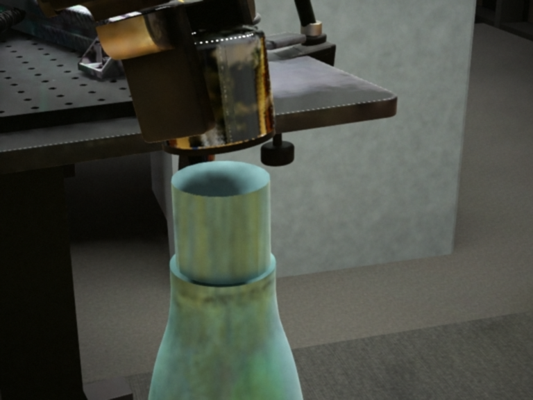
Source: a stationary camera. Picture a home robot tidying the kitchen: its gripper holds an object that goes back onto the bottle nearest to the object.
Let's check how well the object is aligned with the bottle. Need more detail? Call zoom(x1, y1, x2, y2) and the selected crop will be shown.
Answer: zoom(70, 0, 330, 260)
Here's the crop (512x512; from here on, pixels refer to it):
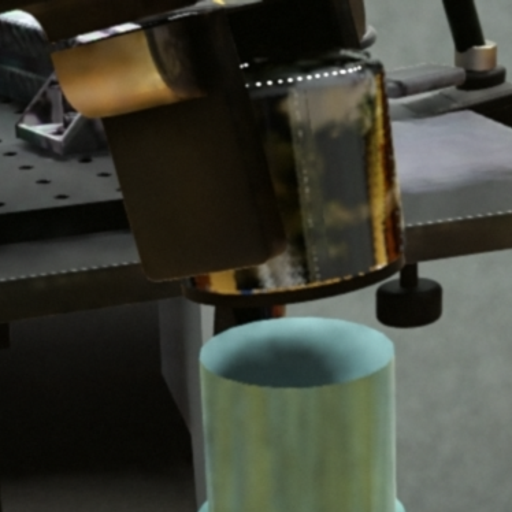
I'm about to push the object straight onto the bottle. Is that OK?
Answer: No. Tilt the object's upper end 8° to the right and 4° toward the viewer, pivoting on its bottom. Then push it straight on.
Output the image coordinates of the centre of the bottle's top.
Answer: [297, 349]
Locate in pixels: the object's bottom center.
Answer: [293, 276]
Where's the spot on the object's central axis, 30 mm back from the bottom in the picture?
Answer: [264, 92]
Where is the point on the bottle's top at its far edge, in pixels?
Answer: [296, 316]
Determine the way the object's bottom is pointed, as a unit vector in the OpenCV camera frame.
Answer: [0.14, 0.94, 0.32]
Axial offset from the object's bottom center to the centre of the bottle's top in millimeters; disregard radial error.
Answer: 13 mm
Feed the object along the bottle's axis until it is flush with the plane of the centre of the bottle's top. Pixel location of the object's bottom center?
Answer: [295, 349]
